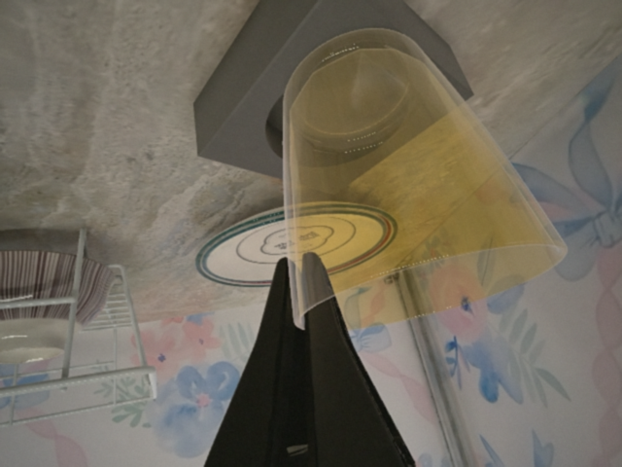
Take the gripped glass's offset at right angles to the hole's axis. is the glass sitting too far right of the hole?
yes
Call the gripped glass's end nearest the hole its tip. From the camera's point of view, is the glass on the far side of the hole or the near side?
The near side
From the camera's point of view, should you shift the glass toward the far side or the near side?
The far side
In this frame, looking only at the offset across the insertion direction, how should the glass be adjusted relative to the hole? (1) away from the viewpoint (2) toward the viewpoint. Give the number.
1
